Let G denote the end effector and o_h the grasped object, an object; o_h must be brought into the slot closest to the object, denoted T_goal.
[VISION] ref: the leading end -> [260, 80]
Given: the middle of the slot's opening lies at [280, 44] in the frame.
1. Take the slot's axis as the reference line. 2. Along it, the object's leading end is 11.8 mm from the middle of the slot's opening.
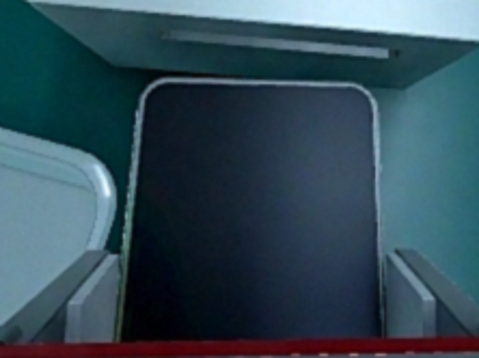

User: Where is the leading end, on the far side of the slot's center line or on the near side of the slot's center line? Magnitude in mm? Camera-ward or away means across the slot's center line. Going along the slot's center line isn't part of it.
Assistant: Unclear from this view: somewhere between 2.0 mm to the near side and 11.0 mm to the far side. A closer look or another angle would help.
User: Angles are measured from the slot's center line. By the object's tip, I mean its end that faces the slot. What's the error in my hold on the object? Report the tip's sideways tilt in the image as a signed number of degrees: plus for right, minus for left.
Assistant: -4°
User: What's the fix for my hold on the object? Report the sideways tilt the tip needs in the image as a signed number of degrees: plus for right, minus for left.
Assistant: 4°
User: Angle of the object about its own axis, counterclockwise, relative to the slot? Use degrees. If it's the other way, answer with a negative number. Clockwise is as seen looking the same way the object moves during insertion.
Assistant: -1
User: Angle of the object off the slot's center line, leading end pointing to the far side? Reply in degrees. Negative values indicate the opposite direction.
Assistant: 4
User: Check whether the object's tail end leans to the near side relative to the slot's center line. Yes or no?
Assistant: yes
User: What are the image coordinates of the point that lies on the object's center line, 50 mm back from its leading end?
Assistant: [255, 241]
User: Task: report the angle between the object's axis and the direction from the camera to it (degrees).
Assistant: 77°
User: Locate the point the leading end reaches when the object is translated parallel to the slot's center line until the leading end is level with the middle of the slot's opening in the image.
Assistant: [263, 46]
